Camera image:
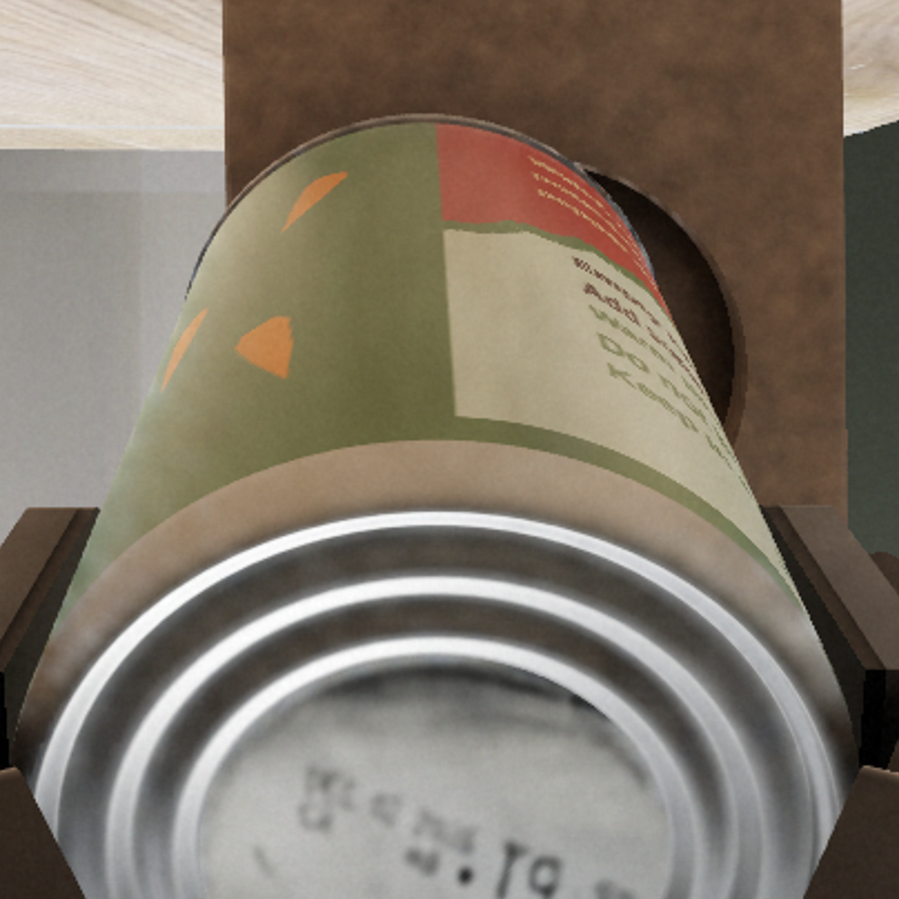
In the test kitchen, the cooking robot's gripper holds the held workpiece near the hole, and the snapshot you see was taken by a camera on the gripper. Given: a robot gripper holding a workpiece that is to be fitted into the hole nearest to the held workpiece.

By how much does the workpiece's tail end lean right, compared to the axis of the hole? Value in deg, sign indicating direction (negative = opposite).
6

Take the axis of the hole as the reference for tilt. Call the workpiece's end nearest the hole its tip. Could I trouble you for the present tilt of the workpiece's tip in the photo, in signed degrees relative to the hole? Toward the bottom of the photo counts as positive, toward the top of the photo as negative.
-18°

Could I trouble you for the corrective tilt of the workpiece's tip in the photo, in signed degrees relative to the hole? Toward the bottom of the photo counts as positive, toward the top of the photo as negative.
+18°

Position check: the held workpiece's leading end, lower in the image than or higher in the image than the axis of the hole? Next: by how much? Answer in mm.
higher, 6.1 mm

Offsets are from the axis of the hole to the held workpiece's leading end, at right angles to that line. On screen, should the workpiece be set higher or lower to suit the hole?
lower

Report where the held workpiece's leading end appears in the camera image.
(423, 347)

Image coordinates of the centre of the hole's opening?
(530, 371)

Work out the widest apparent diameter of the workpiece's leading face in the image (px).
480 px

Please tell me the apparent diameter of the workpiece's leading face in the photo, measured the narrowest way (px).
443 px

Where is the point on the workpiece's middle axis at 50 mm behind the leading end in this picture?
(427, 525)

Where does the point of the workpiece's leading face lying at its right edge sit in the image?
(663, 340)

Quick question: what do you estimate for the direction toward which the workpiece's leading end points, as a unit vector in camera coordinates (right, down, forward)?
[0.00, -0.33, 0.94]

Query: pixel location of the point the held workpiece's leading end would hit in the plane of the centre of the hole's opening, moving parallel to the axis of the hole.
(441, 331)

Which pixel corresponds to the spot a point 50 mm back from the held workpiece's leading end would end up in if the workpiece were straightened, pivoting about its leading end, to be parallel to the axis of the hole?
(378, 385)
